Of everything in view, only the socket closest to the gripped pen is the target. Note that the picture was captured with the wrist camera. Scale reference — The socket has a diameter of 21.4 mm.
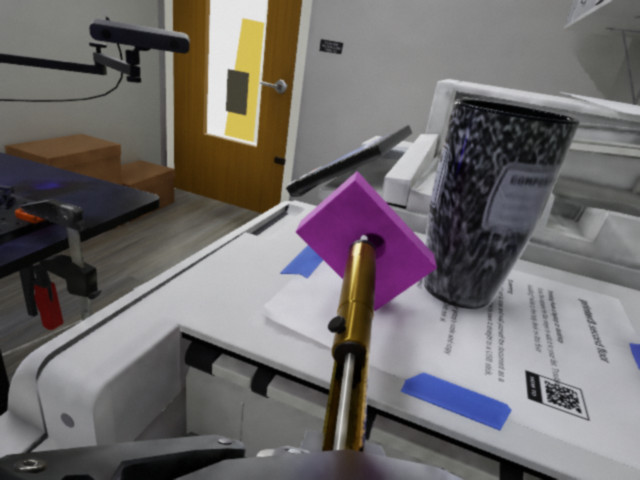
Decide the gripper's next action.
Tilt the gripped pen's rear end 2.9 degrees to the near side, pivoting on its leading end. Shift the gripped pen 5.8 mm right and 6.4 mm to the far side. Then guide it straight in.
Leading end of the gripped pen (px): (364, 238)
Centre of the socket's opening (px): (371, 246)
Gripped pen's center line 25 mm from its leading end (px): (362, 254)
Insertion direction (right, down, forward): [0.14, -0.41, 0.90]
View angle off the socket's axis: 25.1 degrees
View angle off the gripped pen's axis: 26.9 degrees
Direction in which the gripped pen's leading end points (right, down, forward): [0.15, -0.45, 0.88]
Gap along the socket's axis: 0.4 mm
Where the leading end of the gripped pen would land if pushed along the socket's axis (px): (364, 238)
